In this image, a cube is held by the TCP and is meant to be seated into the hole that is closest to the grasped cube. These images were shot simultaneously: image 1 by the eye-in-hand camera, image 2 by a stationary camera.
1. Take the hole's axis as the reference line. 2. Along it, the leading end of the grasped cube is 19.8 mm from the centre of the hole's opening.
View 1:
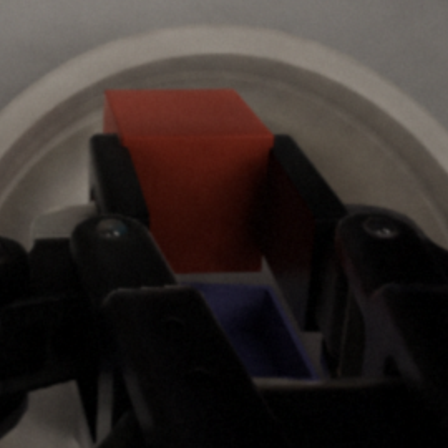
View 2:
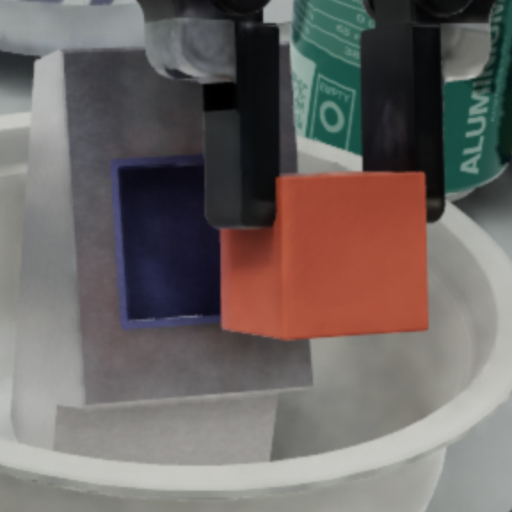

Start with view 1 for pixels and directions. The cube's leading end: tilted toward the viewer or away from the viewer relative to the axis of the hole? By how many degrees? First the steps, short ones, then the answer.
If it were straight, the cube would be seen about 59° from end-on
It's seen about 63° from end-on
Its back end leans 63 - 59 = 4° away from the viewer, so its leading end points toward the viewer
Answer: toward, 4 deg
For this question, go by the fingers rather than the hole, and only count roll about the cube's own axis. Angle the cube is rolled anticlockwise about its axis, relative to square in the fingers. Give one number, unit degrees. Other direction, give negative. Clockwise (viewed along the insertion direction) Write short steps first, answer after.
Across its leading end, its midline runs from (107, 241) to (242, 238)
Square in the fingers, that would run from (107, 240) to (242, 239)
So it's rolled about 1° anticlockwise
Answer: 1
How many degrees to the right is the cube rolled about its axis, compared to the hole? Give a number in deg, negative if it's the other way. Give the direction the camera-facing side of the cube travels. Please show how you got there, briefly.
Across its leading end, its midline runs from (107, 241) to (242, 238)
Matched to the hole, that would run from (107, 242) to (242, 238)
So it's rolled about 1° to the left
Answer: -1
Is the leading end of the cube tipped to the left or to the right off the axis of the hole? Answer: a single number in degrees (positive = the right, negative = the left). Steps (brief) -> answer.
Leading end at (175, 240)
20 mm back along its center line: (179, 152)
If it were straight, that would be at (189, 156)
The difference has a component of 10.4 px to the left
At about 4.88 px/mm, that's 10.4 / 4.88 = 2.1 mm
Its back end leans asin(2.1 / 20) = 6° that way, so its leading end points to the right
Answer: 6
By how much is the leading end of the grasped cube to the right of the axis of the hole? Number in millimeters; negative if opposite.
-13.2
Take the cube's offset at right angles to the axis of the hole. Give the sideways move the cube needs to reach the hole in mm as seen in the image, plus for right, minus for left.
+13.2 mm
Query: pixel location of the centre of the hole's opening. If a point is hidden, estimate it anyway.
(222, 328)
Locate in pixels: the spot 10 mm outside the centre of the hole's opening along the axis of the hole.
(229, 290)
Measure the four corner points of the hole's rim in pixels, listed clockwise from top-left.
(142, 284), (267, 288), (312, 378), (169, 374)
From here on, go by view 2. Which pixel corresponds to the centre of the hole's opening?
(195, 239)
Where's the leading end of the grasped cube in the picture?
(290, 249)
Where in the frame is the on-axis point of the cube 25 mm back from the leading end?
(345, 257)
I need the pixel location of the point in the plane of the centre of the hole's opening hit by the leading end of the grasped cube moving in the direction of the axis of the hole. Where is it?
(257, 252)
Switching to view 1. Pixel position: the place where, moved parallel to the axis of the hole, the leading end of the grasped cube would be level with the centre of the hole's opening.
(162, 316)
